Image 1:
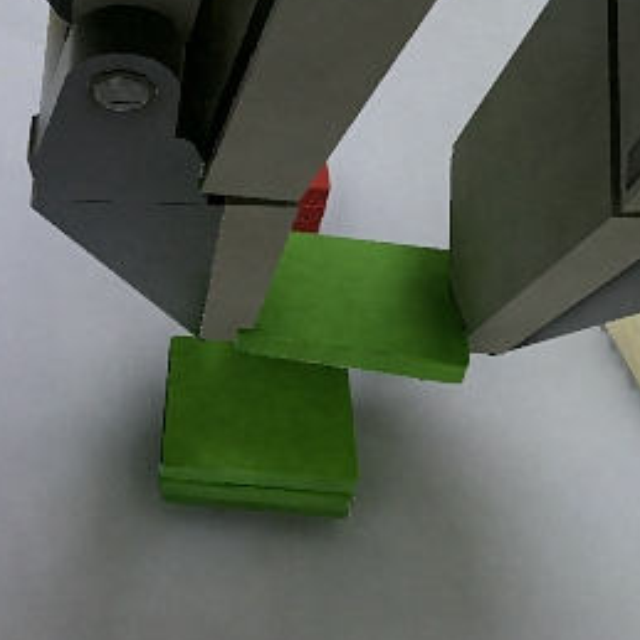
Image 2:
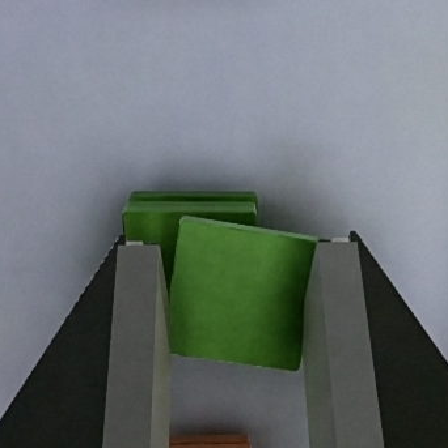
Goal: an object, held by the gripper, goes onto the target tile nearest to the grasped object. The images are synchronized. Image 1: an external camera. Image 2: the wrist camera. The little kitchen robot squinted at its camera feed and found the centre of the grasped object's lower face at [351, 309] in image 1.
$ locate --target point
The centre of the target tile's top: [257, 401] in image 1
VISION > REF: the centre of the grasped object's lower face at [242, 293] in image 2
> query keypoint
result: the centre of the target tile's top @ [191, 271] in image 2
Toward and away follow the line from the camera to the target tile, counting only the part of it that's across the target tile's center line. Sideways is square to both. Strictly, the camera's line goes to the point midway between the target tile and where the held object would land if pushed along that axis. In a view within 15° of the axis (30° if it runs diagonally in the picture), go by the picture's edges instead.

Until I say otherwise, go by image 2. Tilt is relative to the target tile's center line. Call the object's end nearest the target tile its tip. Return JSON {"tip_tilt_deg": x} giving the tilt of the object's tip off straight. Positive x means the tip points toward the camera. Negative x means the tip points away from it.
{"tip_tilt_deg": -6}
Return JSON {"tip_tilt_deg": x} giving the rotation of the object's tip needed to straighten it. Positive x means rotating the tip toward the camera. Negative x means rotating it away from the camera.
{"tip_tilt_deg": 6}
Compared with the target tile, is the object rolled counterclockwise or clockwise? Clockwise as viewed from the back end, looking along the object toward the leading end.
clockwise
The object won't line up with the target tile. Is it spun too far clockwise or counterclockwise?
It's spun 9° too far clockwise.
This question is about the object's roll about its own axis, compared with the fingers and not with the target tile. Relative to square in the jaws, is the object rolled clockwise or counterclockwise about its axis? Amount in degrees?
clockwise, 10°
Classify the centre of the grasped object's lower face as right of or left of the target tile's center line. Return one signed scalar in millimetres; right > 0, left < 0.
9.7
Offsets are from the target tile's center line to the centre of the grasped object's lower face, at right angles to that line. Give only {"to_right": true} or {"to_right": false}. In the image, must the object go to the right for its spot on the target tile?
{"to_right": false}
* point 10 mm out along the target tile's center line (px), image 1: [268, 348]
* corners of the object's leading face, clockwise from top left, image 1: [263, 246], [458, 270], [462, 387], [233, 351]
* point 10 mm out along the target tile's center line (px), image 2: [189, 296]
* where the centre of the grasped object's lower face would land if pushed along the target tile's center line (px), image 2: [239, 257]
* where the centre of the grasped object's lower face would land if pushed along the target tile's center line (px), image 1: [328, 390]
